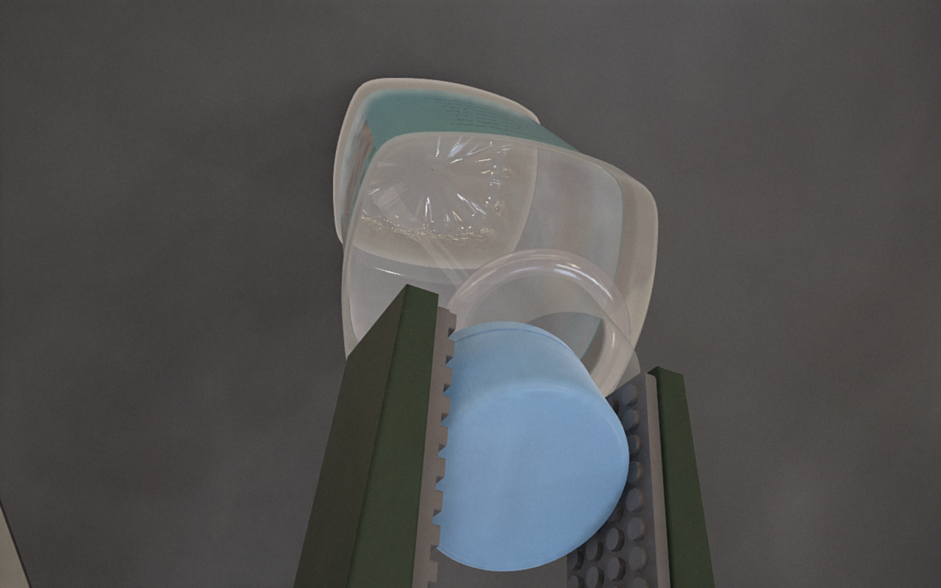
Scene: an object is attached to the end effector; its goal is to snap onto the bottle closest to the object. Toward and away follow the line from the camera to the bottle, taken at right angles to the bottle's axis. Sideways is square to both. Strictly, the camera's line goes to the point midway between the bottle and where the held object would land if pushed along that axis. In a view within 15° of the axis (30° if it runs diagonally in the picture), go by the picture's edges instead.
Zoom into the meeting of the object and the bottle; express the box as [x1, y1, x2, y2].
[220, 50, 710, 540]
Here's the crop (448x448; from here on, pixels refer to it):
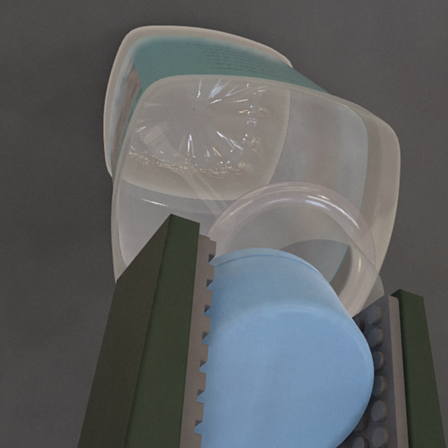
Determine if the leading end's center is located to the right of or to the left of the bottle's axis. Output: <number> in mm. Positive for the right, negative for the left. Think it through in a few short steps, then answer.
Leading end at (248, 332), bottle at (288, 269)
Gap along the axis ≈ 14.7 mm
Pushed straight on, it lands at (233, 295)
Its miss has a component of 60.9 px to the left
Scale that way ≈ 5.41 px/mm
Offset = 60.9 / 5.41 = 11.3 mm
Answer: -11.3
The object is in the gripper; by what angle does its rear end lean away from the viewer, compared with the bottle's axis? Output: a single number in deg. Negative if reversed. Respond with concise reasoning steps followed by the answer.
Leading end at (248, 332)
10 mm back along its center line: (263, 364)
If it were straight, that would be at (259, 361)
The difference has a component of 4.2 px away from the viewer
At about 5.52 px/mm, that's 4.2 / 5.52 = 0.8 mm
Its rear end leans asin(0.8 / 10) = 5° that way, so its leading end points toward the viewer
Answer: 5
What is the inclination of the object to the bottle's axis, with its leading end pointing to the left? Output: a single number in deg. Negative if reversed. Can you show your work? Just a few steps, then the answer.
Leading end at (248, 332)
10 mm back along its center line: (263, 364)
If it were straight, that would be at (259, 361)
The difference has a component of 2.0 px to the right
At about 6.37 px/mm, that's 2.0 / 6.37 = 0.3 mm
Its rear end leans asin(0.3 / 10) = 2° that way, so its leading end points to the left
Answer: 2
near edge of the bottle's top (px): (252, 192)
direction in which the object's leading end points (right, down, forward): [-0.22, -0.38, 0.90]
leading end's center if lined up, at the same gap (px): (308, 303)
